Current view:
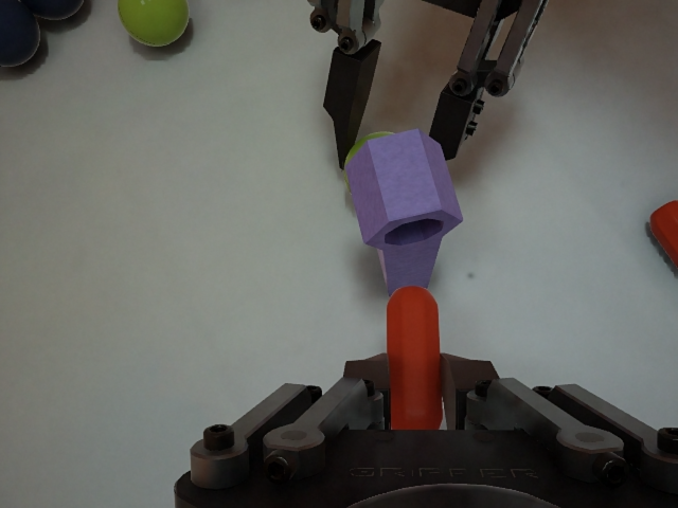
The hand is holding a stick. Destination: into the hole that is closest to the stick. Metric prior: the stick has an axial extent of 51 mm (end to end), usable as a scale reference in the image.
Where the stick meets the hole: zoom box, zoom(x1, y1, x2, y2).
zoom(210, 138, 580, 508)
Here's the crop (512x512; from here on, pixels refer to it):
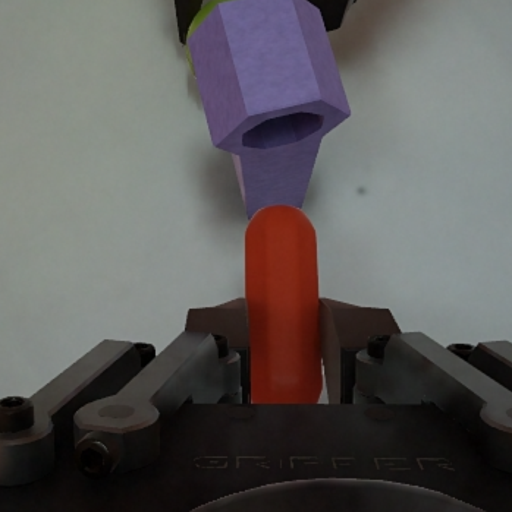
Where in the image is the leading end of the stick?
x=279, y=213
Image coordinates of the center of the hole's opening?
x=282, y=131
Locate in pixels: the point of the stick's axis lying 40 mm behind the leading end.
x=283, y=370
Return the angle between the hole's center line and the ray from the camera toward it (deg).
69.8 degrees
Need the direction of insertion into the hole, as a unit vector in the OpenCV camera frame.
[-0.21, -0.92, 0.34]
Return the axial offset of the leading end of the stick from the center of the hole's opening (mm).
16.7 mm
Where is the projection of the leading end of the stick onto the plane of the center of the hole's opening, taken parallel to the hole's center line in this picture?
x=263, y=153
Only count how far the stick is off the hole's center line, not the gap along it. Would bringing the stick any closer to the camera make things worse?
No
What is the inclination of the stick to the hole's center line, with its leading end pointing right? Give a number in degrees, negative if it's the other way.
12.2
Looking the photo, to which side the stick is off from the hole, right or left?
Left
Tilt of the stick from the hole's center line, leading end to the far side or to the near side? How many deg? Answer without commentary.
far side, 8.1 degrees
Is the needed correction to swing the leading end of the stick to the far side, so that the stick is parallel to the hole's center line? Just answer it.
no
